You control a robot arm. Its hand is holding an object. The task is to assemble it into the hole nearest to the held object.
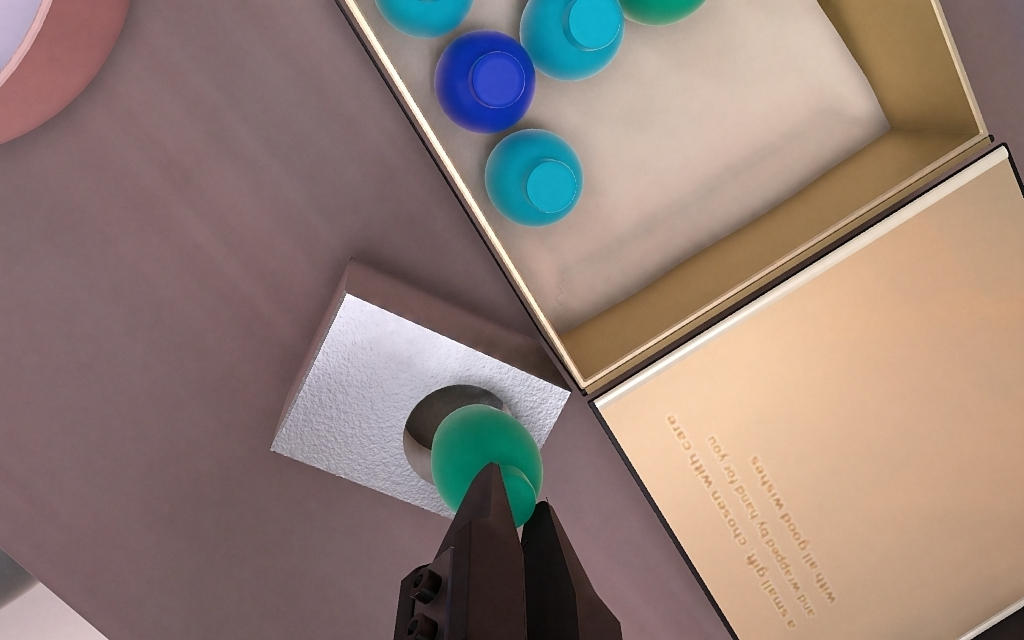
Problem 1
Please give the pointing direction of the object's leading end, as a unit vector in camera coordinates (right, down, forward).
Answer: [-0.22, -0.17, 0.96]

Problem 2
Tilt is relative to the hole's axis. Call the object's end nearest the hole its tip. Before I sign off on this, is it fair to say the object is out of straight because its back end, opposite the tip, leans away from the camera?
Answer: No

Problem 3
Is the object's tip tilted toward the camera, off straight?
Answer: No.

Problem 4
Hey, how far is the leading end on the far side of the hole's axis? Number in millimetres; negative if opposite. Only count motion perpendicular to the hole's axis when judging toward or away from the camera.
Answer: 2

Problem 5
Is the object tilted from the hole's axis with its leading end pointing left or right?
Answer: Left

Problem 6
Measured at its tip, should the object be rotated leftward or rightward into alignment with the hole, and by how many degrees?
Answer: Rightward, 5°

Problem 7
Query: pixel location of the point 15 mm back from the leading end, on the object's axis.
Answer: (485, 463)

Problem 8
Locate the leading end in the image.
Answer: (474, 444)

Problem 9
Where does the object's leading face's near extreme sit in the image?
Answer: (464, 404)

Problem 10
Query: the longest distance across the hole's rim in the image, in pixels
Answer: 114 px

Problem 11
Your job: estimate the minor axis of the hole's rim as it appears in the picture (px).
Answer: 104 px

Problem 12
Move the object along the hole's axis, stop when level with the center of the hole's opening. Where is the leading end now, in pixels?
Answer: (473, 441)
